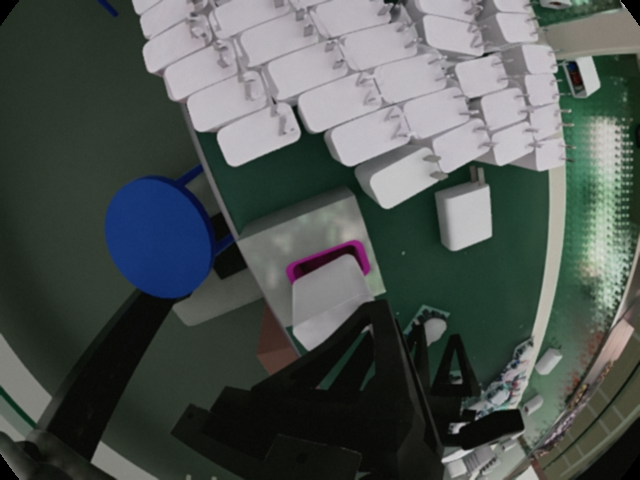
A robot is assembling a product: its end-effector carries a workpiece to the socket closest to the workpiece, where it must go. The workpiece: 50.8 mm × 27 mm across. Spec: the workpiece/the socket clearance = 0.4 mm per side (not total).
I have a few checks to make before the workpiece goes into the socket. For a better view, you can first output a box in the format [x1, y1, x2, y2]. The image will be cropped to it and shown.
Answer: [270, 230, 390, 350]
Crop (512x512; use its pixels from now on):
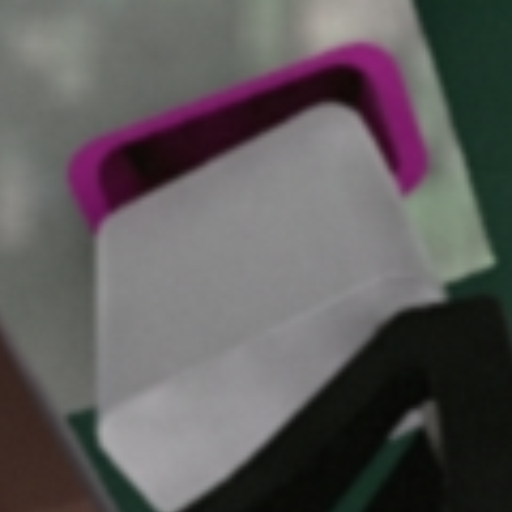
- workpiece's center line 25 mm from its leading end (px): (266, 301)
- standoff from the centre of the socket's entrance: 7.2 mm
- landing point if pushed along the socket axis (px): (245, 197)

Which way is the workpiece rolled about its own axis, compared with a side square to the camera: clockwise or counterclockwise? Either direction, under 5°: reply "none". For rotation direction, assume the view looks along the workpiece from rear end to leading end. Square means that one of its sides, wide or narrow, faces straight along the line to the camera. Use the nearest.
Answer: counterclockwise

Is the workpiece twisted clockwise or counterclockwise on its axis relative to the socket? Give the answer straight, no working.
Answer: counterclockwise

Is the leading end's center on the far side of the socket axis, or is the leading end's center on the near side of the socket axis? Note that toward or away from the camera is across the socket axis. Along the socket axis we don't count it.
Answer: far side

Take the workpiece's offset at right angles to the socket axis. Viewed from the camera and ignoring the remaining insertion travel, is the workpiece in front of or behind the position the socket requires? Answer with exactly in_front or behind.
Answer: behind
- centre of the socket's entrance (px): (250, 171)
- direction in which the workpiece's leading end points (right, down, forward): [-0.08, -0.38, 0.92]
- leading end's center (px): (249, 218)
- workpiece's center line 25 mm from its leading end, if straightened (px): (265, 299)

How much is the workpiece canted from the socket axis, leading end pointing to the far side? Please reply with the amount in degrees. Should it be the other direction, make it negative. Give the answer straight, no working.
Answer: -1
